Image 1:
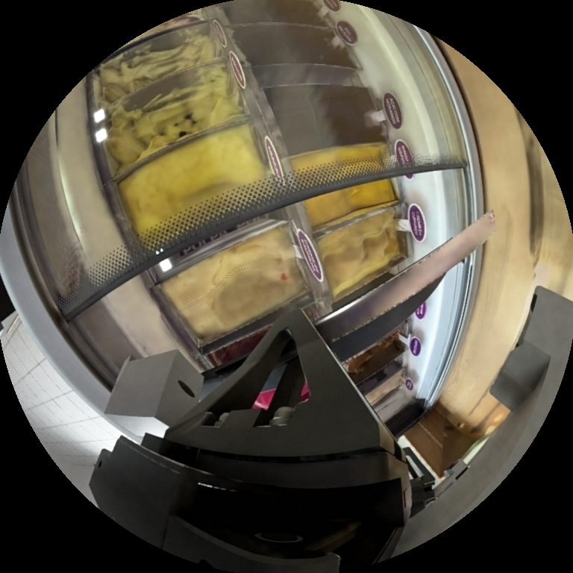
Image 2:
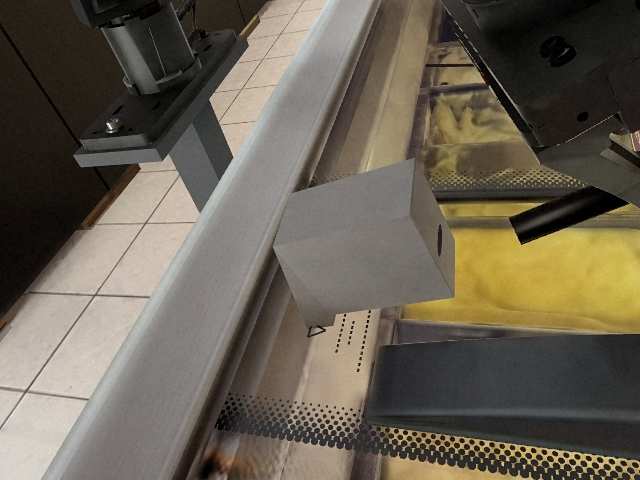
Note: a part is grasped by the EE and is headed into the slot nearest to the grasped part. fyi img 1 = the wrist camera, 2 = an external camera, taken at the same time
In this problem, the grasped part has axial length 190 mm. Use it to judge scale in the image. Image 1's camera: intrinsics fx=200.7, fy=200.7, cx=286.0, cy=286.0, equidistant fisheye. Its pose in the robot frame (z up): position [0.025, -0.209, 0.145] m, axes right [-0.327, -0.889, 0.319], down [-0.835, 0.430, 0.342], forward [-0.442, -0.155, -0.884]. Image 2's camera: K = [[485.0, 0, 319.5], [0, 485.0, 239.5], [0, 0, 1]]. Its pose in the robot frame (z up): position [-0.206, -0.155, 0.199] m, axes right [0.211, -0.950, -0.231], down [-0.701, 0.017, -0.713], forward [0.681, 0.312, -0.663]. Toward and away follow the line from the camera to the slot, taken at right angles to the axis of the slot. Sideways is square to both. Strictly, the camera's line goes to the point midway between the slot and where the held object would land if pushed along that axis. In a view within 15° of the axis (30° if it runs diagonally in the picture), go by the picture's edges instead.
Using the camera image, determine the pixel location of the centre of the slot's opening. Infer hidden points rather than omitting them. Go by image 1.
[186, 389]
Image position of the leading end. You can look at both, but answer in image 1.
[223, 378]
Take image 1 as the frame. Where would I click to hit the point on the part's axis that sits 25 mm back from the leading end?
[255, 365]
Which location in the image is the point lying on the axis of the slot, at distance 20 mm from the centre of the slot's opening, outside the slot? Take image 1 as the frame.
[210, 385]
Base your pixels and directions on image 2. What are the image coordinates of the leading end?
[514, 231]
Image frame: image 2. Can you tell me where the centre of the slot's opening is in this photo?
[439, 240]
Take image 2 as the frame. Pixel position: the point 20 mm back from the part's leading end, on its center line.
[566, 210]
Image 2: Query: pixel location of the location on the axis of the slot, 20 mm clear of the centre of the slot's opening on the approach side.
[488, 230]
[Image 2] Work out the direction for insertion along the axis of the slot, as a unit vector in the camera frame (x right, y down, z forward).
[-0.86, 0.20, 0.47]
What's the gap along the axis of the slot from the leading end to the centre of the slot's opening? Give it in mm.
29 mm
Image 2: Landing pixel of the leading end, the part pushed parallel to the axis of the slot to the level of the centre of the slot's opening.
[442, 245]
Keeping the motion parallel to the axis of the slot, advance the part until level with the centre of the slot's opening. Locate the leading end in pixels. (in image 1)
[187, 384]
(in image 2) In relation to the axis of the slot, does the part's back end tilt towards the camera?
no
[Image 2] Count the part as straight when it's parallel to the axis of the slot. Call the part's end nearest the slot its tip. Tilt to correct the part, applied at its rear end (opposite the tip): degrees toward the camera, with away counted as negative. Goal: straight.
8°
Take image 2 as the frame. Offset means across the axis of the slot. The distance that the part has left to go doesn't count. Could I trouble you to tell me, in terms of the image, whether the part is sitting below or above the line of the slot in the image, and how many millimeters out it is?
Below, 2 mm
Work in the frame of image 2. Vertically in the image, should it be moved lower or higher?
Higher
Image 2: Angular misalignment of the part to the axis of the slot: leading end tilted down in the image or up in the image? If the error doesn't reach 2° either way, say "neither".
down
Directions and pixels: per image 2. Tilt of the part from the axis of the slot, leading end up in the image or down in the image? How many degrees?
11° down
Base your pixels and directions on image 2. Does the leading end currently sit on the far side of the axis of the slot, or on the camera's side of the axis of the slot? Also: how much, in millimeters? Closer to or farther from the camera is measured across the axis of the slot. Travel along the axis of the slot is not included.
3 mm to the far side
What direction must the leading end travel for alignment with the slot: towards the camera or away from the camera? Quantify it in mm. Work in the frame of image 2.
3 mm towards
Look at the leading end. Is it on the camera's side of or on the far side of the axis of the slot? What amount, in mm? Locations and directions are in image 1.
2 mm to the far side
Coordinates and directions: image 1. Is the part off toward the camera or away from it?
away
